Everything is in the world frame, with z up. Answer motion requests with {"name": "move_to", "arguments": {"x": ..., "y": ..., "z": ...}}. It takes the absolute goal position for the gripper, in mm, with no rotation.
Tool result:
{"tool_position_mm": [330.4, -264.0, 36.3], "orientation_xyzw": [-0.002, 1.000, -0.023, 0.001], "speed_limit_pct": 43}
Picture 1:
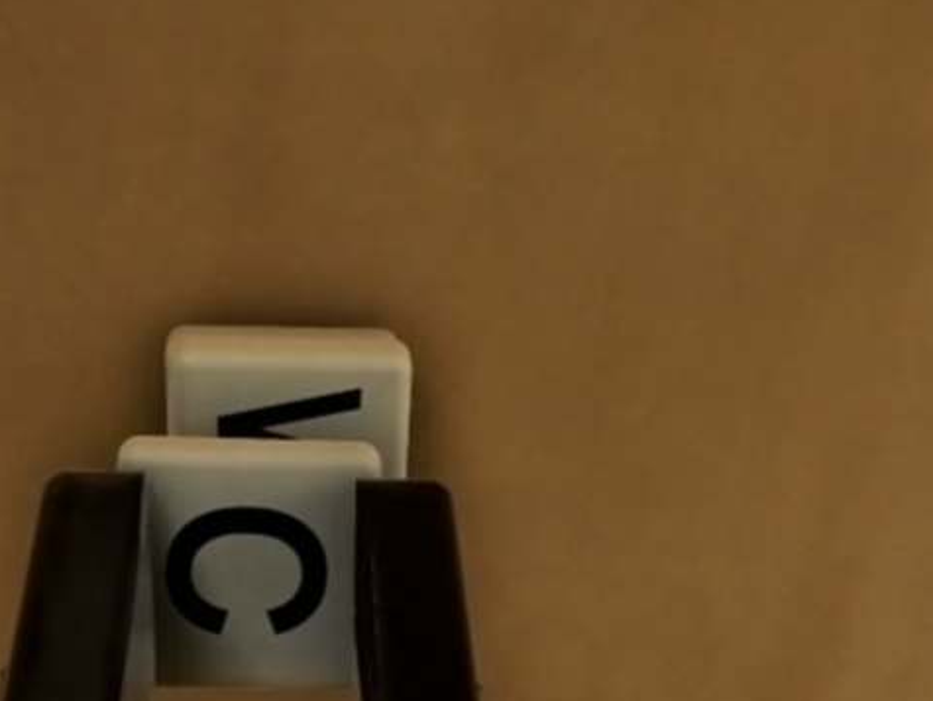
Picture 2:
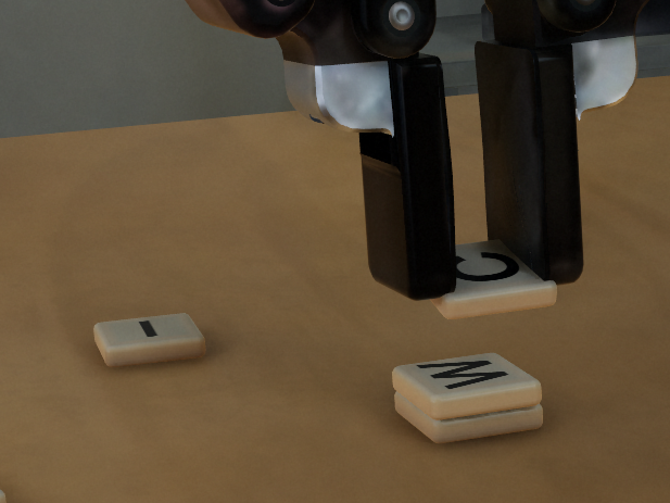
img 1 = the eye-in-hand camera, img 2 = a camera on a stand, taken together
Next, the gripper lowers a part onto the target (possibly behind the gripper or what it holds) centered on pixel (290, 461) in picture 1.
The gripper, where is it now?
[330.4, -264.0, 36.3]

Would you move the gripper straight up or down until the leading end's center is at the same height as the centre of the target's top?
{"name": "move_to", "arguments": {"x": 330.4, "y": -264.0, "z": 22.9}}
